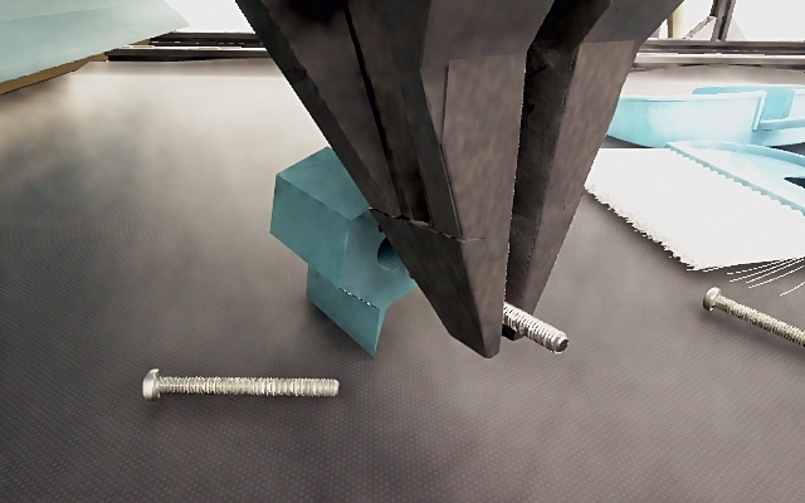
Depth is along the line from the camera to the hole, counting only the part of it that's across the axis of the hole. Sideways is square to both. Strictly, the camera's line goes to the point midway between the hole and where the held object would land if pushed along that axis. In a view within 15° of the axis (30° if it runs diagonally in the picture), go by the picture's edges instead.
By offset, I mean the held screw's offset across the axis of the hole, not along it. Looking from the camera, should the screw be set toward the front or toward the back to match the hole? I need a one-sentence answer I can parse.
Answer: It should be set toward the front.
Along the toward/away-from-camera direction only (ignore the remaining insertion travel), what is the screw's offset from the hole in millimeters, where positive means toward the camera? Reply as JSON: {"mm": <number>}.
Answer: {"mm": -2.1}
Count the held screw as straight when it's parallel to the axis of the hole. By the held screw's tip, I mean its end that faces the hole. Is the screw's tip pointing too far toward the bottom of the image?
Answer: Yes
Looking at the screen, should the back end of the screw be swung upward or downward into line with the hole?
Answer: downward
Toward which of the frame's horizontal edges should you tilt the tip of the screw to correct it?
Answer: Toward the top edge
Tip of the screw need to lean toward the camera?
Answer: Yes
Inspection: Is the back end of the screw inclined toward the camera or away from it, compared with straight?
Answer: The back end is inclined 2.5° toward the camera.
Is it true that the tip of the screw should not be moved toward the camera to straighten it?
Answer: No
